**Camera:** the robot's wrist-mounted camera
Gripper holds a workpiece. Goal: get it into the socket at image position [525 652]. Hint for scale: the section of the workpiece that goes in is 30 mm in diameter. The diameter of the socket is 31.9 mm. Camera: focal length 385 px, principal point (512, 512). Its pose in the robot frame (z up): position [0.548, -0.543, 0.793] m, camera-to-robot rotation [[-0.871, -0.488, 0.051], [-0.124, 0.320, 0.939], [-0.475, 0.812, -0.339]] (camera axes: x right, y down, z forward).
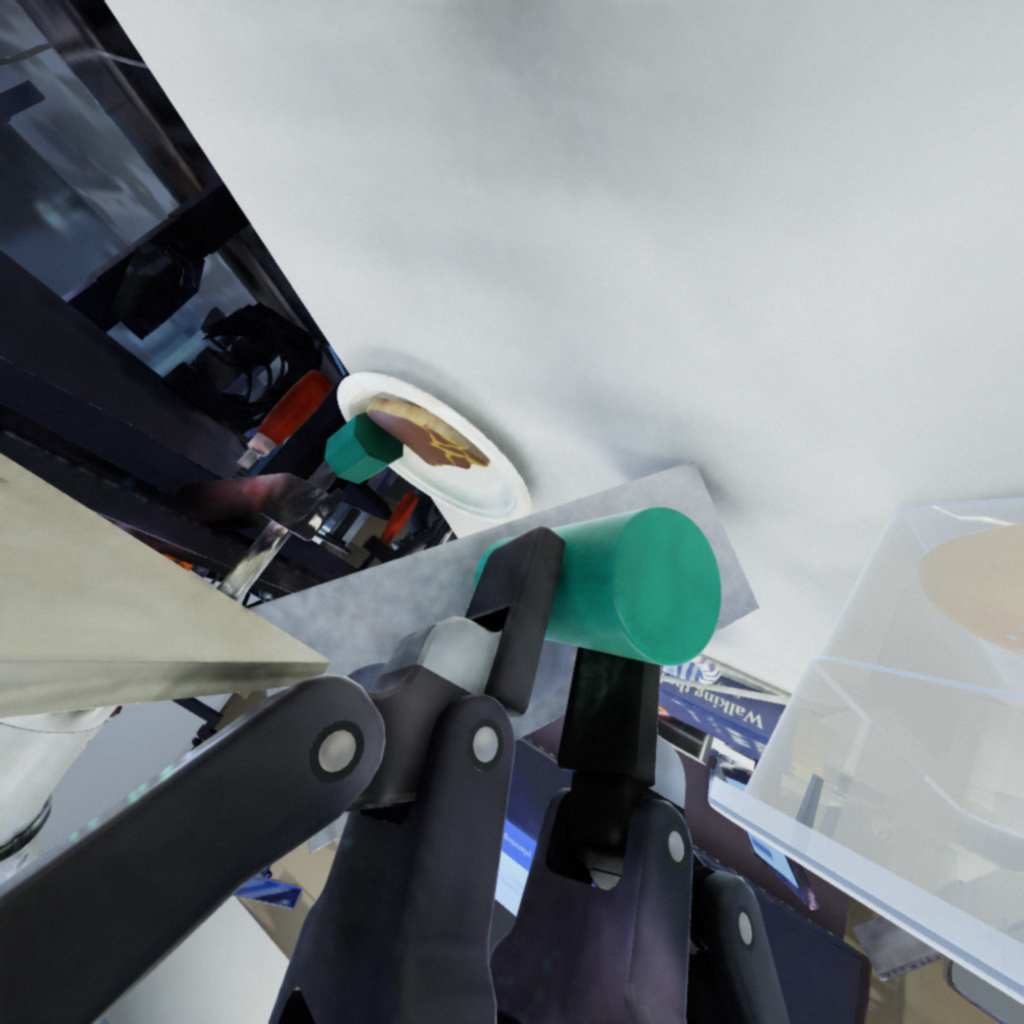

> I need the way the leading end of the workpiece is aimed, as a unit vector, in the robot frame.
[0.38, 0.92, 0.06]
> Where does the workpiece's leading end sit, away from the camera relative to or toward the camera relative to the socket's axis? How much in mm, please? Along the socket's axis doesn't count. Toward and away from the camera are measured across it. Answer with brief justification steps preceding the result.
Leading end at (515, 583), socket at (525, 652)
Gap along the axis ≈ 6.5 mm
Pushed straight in, it lands at (510, 584)
Its miss has a component of 21.6 px toward the camera
Scale that way ≈ 2.89 px/mm
Offset = 21.6 / 2.89 = 7.5 mm
Answer: Toward, 7.5 mm
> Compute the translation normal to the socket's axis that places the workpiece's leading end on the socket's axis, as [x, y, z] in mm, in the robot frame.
[-15.2, 2.7, 16.4]
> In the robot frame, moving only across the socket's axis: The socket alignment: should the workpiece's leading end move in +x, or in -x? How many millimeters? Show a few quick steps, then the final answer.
Move down in the image ≈ 21.3 mm, along [-0.40, 0.07, 0.91]
Move away from the camera ≈ 7.5 mm, along [-0.90, 0.16, -0.41]
x: 21.3 × -0.4 + 7.5 × -0.9 = -15.3 mm
Answer: -x, 15.3 mm
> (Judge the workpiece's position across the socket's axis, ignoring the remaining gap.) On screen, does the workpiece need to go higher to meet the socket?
No
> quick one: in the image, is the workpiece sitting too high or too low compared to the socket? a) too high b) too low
a
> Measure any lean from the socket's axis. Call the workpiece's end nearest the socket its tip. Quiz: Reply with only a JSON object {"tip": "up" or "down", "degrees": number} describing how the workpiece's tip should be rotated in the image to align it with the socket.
{"tip": "down", "degrees": 2}
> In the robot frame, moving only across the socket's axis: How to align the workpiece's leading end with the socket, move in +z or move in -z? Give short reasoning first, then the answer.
Move down in the image ≈ 21.3 mm, along [-0.40, 0.07, 0.91]
Move away from the camera ≈ 7.5 mm, along [-0.90, 0.16, -0.41]
z: 21.3 × 0.91 + 7.5 × -0.41 = 16.3 mm
Answer: +z
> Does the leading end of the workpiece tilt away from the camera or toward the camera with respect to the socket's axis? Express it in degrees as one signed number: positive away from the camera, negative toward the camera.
-13
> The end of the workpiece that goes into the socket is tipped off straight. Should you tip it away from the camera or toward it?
away
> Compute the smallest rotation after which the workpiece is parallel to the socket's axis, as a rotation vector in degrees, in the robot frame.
[-3, 1, 13]
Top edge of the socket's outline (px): (529, 602)
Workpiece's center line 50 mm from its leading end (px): (632, 584)
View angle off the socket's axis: 19°
